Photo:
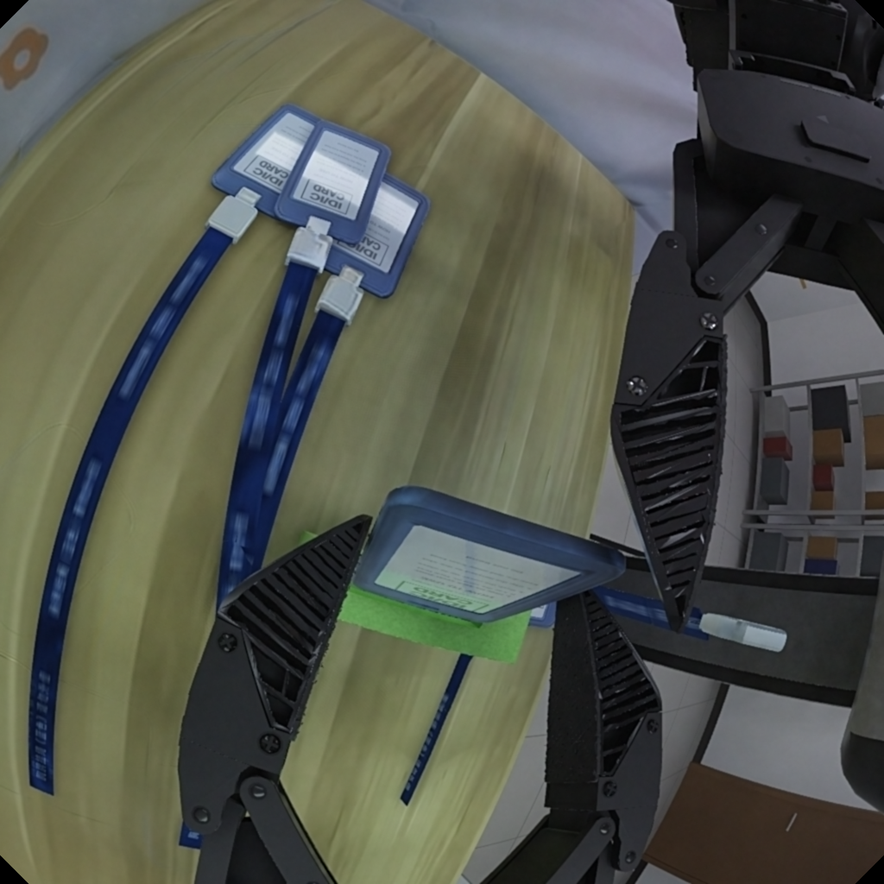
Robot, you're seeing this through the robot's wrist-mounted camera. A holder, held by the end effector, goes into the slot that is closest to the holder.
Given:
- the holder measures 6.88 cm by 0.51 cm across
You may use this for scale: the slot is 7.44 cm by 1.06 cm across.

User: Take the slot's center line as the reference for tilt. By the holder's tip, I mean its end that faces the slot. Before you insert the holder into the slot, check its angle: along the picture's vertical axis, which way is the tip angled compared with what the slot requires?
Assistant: Down
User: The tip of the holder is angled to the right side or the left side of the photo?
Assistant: It is angled to the left side.
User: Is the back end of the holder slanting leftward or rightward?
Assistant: It slants rightward.
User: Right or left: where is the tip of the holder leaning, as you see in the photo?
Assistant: left
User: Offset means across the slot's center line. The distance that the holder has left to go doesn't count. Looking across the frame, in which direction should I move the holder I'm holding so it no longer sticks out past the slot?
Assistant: To the left.
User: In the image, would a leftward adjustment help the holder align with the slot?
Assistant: Yes
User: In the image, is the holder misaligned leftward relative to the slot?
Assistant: No
